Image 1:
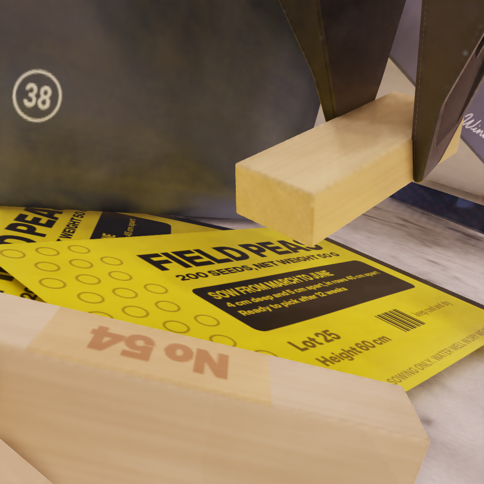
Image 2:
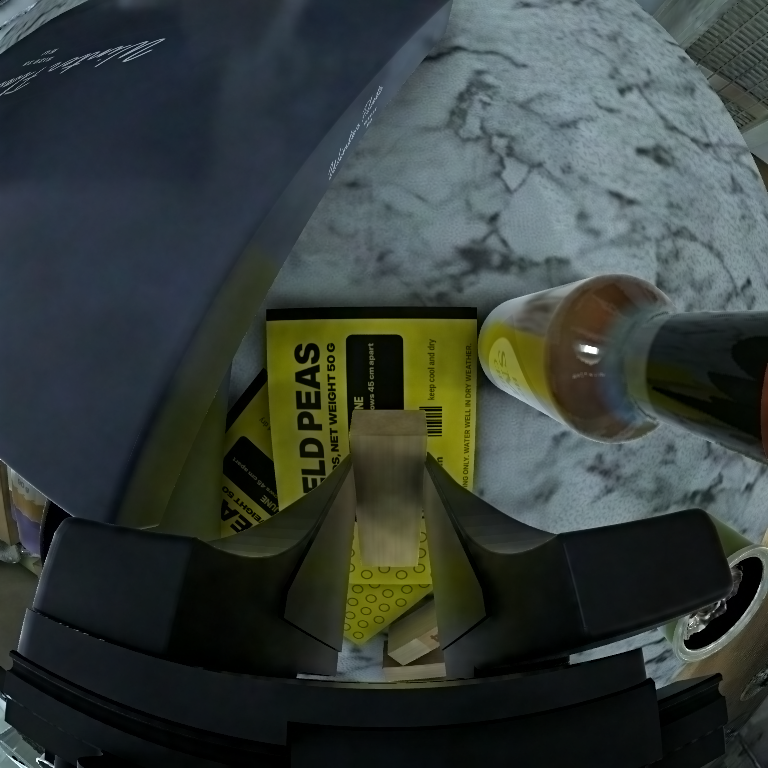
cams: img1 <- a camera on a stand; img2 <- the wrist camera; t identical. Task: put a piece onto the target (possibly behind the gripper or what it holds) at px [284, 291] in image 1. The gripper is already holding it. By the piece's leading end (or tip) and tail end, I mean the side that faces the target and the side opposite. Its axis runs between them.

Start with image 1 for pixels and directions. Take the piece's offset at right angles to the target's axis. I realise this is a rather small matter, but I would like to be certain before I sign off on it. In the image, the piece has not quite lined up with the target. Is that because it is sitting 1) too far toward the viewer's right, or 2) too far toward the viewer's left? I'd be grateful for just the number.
1
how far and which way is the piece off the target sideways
11.0 mm right
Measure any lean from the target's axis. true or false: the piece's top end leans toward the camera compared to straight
true
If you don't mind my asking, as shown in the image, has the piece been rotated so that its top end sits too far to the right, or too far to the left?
Its top end sits 11° too far to the left.
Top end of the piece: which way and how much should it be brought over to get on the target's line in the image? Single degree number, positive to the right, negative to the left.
11°
